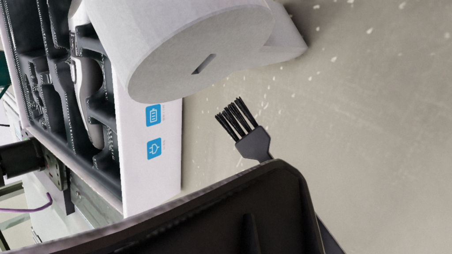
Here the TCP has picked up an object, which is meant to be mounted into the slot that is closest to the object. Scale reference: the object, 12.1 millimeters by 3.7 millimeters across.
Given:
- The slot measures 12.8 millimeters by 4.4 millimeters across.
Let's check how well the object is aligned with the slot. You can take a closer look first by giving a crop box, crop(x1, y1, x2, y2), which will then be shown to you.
crop(130, 20, 320, 210)
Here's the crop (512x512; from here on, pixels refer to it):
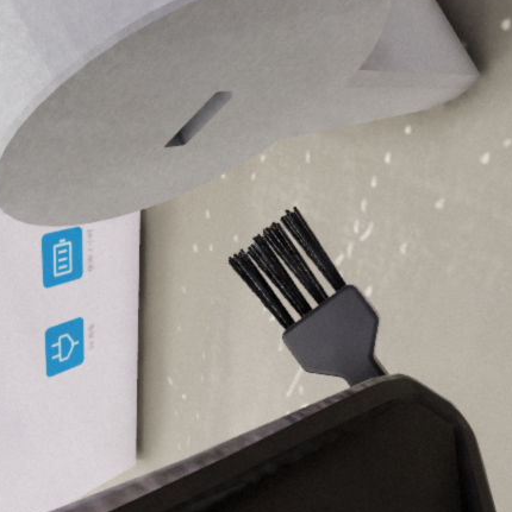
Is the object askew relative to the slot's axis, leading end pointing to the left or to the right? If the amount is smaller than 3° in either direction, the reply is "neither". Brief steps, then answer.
Leading end at [259, 231]
20 mm back along its center line: [348, 351]
If it were straight, that would be at [330, 363]
The difference has a component of 21.2 px to the right
At about 7.63 px/mm, that's 21.2 / 7.63 = 2.8 mm
Its back end leans asin(2.8 / 20) = 8° that way, so its leading end points to the left
=> left
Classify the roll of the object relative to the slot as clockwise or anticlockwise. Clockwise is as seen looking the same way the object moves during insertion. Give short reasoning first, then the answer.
Across its leading end, its midline runs from [226, 257] to [293, 203]
Matched to the slot, that would run from [235, 254] to [285, 205]
So it's rolled about 28° clockwise
=> clockwise
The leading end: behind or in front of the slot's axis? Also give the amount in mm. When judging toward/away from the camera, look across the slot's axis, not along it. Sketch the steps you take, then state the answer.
Leading end at [259, 231], slot at [199, 120]
Gap along the axis ≈ 16.6 mm
Pushed straight in, it lands at [202, 126]
Its miss has a component of 7.1 px away from the viewer
Scale that way ≈ 2.65 px/mm
Offset = 7.1 / 2.65 = 2.7 mm
=> behind, 2.7 mm
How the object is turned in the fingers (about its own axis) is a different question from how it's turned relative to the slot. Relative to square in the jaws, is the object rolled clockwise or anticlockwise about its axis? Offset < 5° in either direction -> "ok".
clockwise
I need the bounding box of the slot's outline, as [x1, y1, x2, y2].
[162, 90, 239, 148]
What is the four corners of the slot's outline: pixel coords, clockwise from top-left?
[215, 91], [239, 90], [185, 145], [162, 148]
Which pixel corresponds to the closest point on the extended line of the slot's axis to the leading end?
[257, 227]
